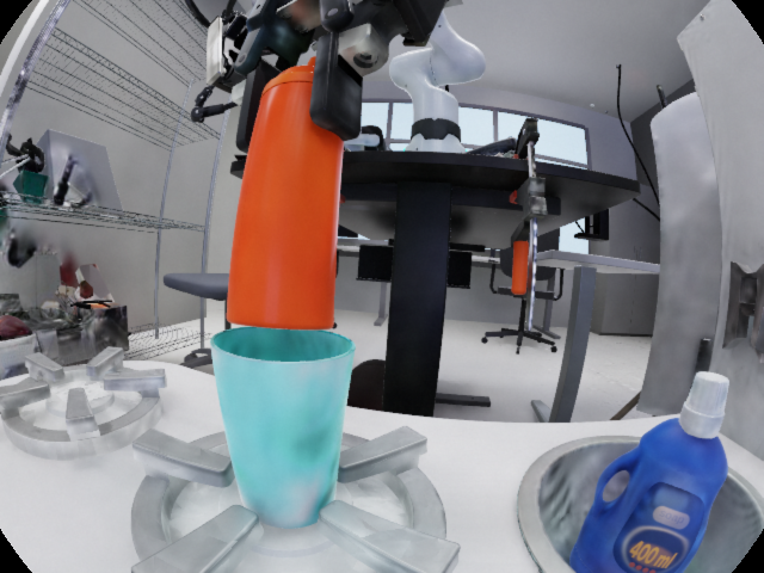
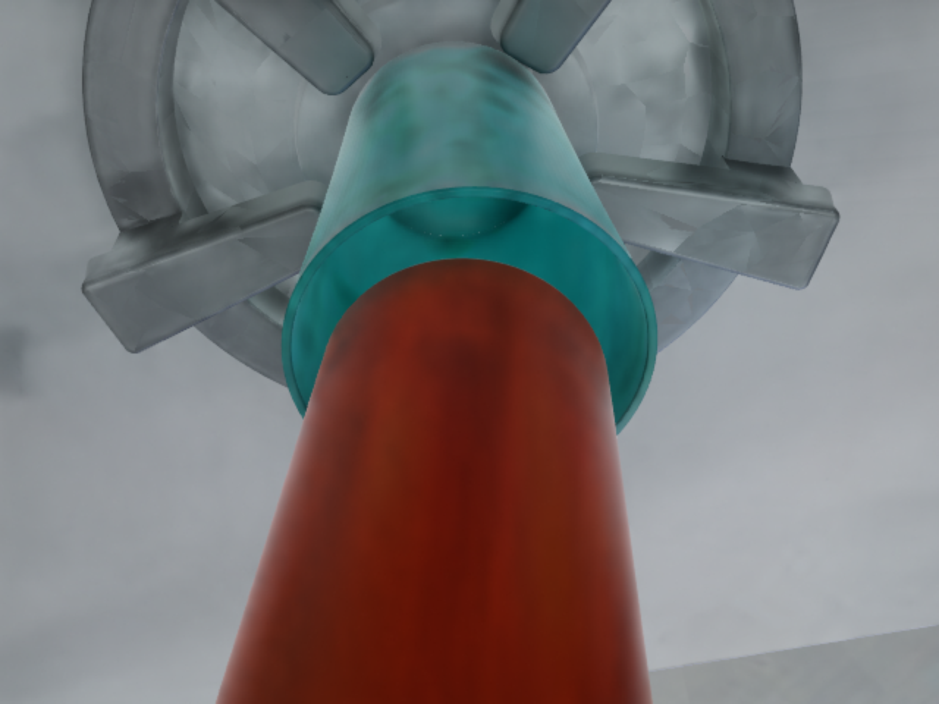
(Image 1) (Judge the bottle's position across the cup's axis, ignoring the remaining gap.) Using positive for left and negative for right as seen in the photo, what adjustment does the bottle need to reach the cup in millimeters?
-1.1 mm

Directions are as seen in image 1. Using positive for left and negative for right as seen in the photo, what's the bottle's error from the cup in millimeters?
+1.1 mm

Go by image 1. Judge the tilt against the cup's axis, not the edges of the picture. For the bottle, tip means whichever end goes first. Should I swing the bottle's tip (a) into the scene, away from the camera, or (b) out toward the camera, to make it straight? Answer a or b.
a

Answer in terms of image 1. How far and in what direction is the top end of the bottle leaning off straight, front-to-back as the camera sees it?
9° away from the camera

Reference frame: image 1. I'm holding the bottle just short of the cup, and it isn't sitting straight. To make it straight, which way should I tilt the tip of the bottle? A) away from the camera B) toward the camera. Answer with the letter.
A
